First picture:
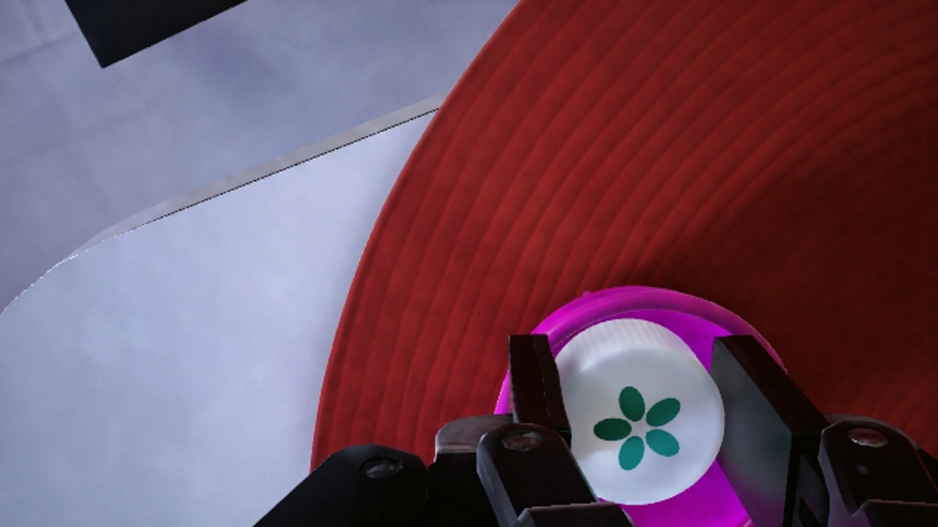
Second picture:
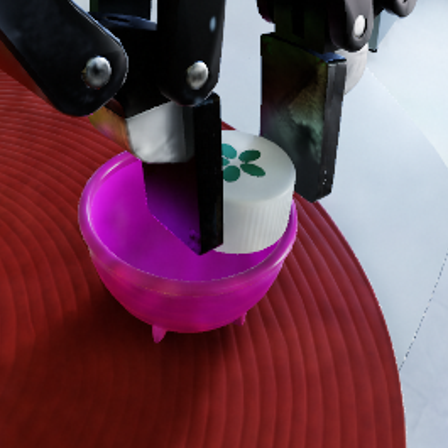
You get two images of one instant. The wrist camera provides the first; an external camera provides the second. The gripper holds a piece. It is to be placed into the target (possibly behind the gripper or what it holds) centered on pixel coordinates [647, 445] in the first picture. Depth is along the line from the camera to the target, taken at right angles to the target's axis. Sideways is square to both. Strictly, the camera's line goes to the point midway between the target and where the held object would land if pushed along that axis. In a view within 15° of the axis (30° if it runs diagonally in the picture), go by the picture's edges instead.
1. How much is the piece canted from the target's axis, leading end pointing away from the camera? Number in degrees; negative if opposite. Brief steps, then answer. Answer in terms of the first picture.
Leading end at [623, 393]
10 mm back along its center line: [633, 414]
If it were straight, that would be at [634, 413]
The difference has a component of 0.7 px further from the camera
At about 5.33 px/mm, that's 0.7 / 5.33 = 0.1 mm
Its rear end leans asin(0.1 / 10) = 1° that way, so its leading end points nearer to the camera
Final answer: -1
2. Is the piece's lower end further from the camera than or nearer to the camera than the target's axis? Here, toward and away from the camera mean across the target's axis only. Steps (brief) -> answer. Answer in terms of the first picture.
The first picture: leading end at [623, 393], target at [647, 445]
The second picture: leading end at [230, 213], target at [188, 201]
Let g be the gap along the axis, d the offset away from the first picture's camera, and s the offset to the right in the first picture
s ≈ 0.7 mm
In the first picture it looks -10.4 mm out along the axis: 0.44 g + 0.9 d = -10.4
In the second picture it looks -2.4 mm out along the axis: 0.75 g + 0.26 d - 0.61 s = -2.4
Solving: g = 1.7 mm, d = -12.4 mm
Final answer: Nearer
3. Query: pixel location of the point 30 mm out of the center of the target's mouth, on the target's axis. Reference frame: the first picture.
[689, 521]
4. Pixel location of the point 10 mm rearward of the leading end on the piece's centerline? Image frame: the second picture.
[233, 182]
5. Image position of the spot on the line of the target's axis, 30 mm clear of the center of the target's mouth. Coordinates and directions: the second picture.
[189, 103]
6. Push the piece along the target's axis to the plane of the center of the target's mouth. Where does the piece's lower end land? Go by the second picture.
[230, 218]
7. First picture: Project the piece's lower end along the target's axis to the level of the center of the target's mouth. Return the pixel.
[621, 390]
